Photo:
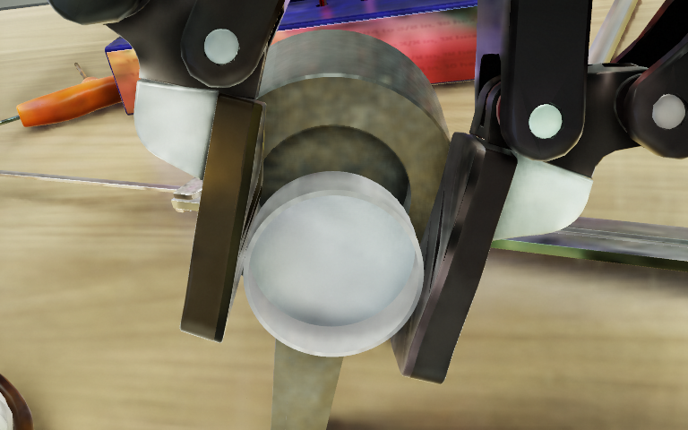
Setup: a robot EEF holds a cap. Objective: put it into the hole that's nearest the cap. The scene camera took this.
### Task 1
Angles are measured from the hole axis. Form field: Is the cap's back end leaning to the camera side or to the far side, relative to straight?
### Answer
The back end leans 7° to the camera side.

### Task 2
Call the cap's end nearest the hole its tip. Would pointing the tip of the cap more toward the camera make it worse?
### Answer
No

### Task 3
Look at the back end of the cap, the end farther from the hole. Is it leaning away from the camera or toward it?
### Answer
Toward it
